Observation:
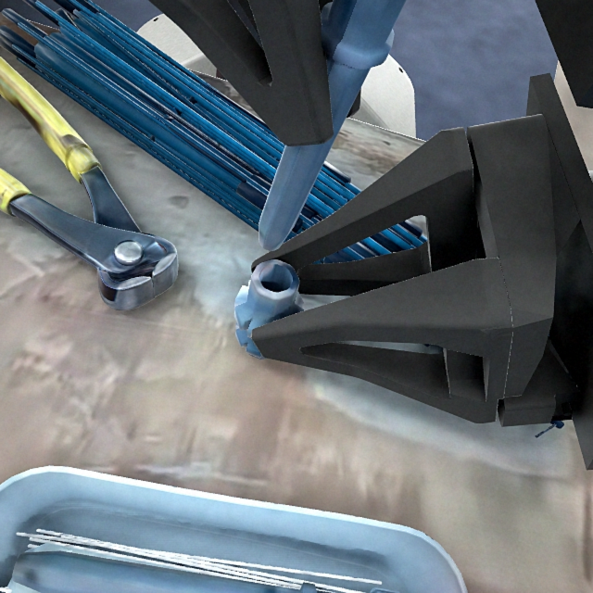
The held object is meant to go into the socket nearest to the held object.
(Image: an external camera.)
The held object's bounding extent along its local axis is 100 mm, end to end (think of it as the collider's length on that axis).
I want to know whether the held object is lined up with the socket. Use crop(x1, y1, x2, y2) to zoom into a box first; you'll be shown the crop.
crop(180, 130, 360, 310)
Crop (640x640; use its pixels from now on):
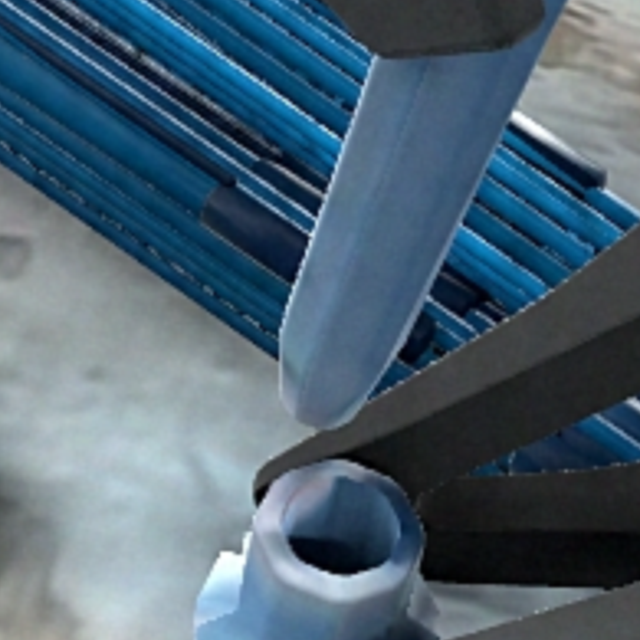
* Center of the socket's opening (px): (340, 525)
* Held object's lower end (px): (319, 395)
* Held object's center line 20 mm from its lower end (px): (377, 257)
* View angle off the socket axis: 35.9 degrees
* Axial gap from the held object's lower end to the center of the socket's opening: 12 mm
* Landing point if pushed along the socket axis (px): (303, 477)
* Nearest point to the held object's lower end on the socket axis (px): (359, 445)
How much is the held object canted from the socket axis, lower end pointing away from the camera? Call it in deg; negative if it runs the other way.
5.4
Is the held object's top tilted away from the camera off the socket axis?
No
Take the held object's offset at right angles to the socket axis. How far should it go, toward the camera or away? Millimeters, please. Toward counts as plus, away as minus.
+4 mm
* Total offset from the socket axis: 6 mm
